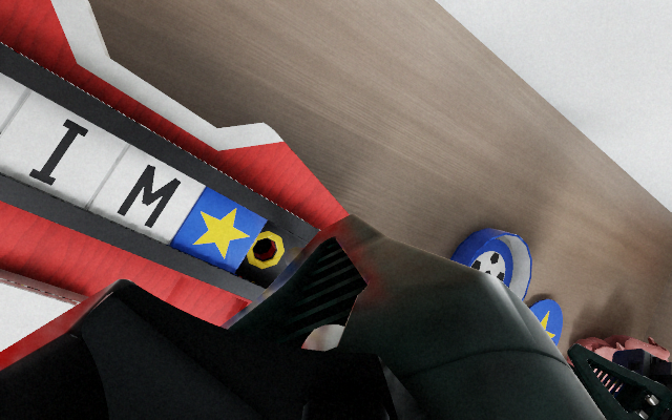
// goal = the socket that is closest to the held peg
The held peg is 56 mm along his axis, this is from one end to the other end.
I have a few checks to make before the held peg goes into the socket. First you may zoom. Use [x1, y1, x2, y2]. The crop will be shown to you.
[220, 200, 330, 310]
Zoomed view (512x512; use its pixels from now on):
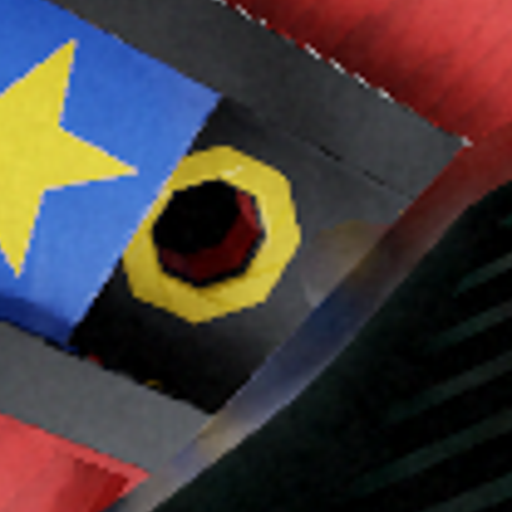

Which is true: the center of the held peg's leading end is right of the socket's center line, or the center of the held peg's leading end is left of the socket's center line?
Right

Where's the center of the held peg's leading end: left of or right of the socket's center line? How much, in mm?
Right, 10 mm

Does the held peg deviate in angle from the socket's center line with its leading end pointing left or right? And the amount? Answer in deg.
Can't tell exactly from this view: probably between 33° left and 3° right. A closer look or another angle would help.

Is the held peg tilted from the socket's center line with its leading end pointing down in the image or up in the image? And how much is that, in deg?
Hard to tell from this view: probably between 5° up and 31° down. I'd look again from closer, or from another side.

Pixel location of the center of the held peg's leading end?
(334, 267)

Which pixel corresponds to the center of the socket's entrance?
(210, 235)

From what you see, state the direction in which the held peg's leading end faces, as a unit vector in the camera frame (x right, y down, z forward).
[-0.47, 0.07, 0.88]

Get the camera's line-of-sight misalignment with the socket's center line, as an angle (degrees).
22°

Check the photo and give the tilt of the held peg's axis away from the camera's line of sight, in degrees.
21°

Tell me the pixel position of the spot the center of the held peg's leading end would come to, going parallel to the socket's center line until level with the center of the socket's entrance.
(301, 231)
